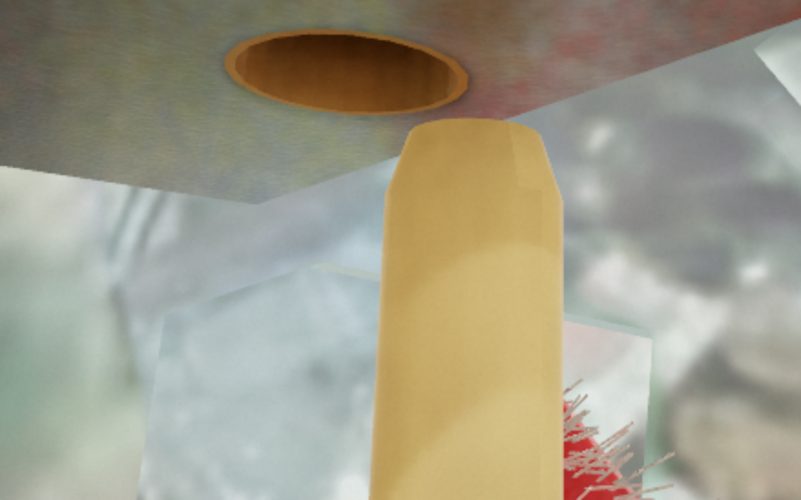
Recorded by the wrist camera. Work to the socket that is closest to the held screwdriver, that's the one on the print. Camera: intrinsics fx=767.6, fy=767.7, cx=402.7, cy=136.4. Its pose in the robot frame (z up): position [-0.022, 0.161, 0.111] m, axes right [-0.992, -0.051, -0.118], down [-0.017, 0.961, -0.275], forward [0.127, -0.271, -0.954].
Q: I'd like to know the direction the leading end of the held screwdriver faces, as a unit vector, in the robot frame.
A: [0.00, -1.00, 0.01]

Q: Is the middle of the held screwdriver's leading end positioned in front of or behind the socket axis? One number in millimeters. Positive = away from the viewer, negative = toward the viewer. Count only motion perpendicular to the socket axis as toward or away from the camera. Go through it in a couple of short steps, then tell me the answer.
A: Leading end at (474, 136), socket at (347, 78)
Gap along the axis ≈ 4.1 mm
Pushed straight in, it lands at (476, 86)
Its miss has a component of 1.4 px away from the viewer
Scale that way ≈ 4.37 px/mm
Offset = 1.4 / 4.37 = 0.3 mm
So: +0.3

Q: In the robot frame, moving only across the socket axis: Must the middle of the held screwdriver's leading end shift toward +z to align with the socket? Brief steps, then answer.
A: Move to the right ≈ -10.0 mm, along [-0.99, 0.00, -0.12]
Move away from the viewer ≈ -0.3 mm, along [0.12, 0.00, -0.99]
z: -10.0 × -0.12 + -0.3 × -0.99 = 1.5 mm
So: yes
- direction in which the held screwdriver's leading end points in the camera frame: [0.05, -0.96, 0.26]
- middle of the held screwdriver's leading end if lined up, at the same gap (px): (343, 128)
